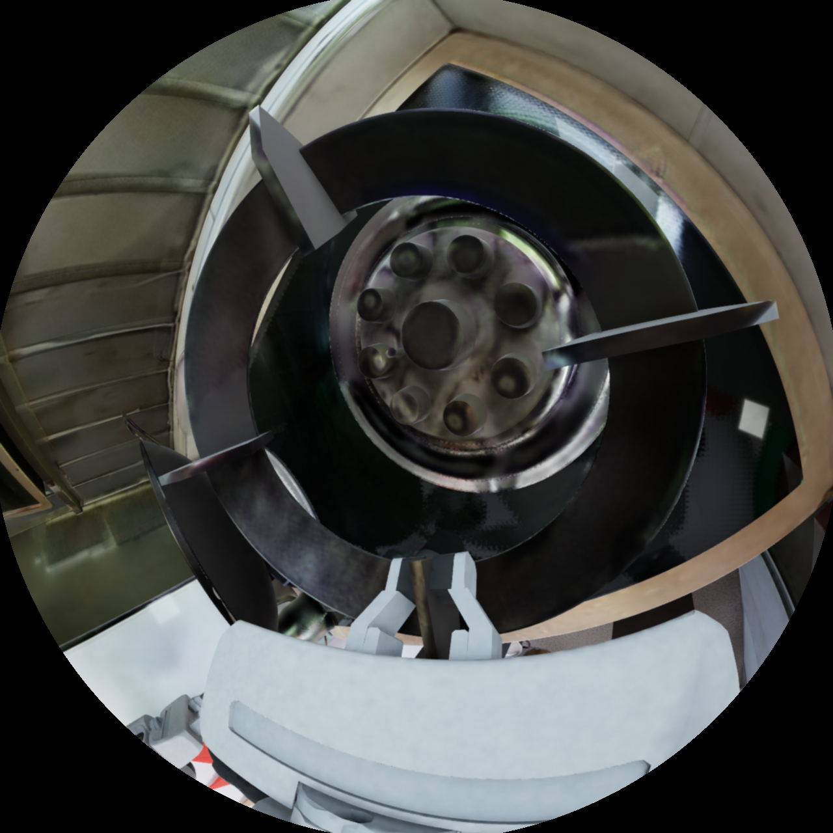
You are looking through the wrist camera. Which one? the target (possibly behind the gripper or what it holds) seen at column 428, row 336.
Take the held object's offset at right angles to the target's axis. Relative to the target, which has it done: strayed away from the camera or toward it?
toward
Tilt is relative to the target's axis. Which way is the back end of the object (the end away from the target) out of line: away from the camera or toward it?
Toward it
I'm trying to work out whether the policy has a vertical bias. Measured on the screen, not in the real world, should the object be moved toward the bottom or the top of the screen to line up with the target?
Top
